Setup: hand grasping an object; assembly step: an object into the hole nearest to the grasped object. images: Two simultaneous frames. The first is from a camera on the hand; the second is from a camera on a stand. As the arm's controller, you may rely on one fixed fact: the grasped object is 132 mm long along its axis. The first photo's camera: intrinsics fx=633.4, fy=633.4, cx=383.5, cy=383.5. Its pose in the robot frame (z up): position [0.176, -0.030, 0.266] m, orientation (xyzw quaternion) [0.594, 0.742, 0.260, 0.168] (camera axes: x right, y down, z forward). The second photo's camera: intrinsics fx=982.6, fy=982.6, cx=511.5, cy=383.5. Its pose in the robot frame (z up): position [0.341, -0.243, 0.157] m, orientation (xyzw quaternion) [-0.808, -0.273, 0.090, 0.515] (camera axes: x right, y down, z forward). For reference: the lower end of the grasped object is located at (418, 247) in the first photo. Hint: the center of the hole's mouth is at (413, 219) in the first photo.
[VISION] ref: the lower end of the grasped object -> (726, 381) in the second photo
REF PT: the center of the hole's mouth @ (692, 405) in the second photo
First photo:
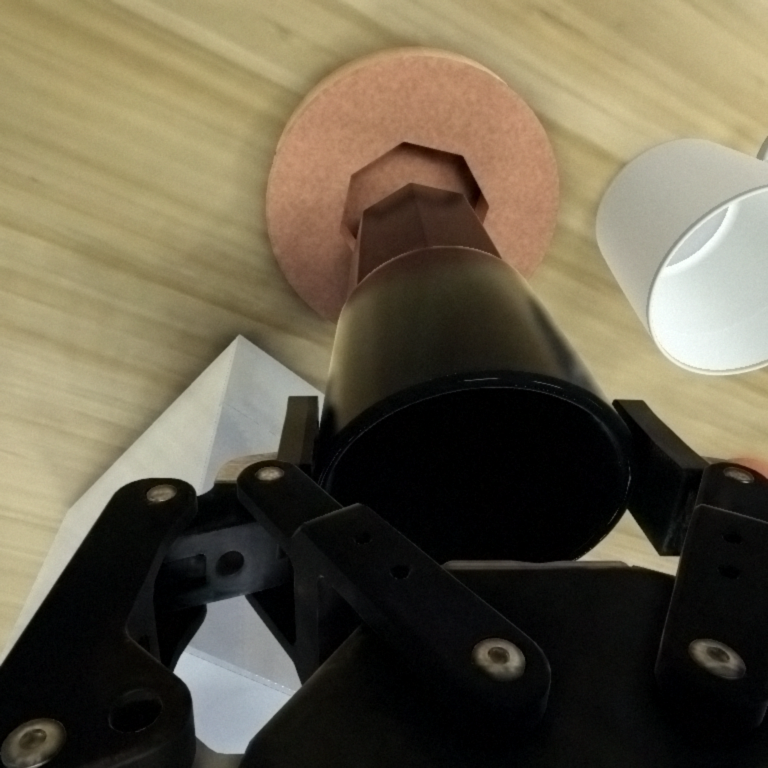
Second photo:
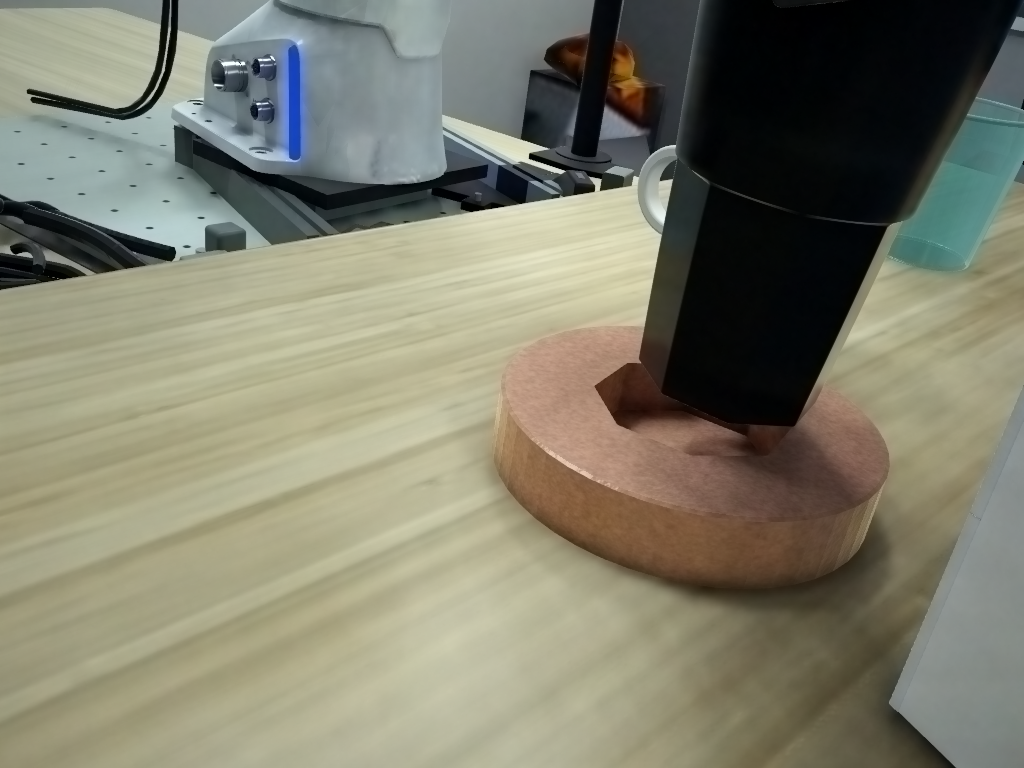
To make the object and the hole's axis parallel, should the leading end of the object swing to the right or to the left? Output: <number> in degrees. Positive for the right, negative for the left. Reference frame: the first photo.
-1
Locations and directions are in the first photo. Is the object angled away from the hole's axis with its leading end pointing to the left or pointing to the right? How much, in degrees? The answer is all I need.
right, 1 degree
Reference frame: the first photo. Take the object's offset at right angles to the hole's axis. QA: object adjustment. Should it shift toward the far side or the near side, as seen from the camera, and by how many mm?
Near side, 8 mm
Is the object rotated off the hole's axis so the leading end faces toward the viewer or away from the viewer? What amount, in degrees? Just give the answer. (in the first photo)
toward, 3 degrees
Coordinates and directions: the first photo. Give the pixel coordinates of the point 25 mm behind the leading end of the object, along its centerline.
(425, 278)
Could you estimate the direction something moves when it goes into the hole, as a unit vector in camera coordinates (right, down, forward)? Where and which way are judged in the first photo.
[-0.06, -0.59, 0.81]
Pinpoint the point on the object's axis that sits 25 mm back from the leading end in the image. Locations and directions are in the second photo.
(750, 306)
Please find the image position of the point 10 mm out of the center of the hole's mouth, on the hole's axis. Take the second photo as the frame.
(699, 377)
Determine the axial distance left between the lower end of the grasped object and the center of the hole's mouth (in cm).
1.0 cm
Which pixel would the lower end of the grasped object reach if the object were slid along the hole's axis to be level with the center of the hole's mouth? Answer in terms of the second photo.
(718, 411)
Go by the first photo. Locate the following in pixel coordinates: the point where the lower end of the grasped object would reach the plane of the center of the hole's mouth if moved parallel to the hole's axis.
(416, 237)
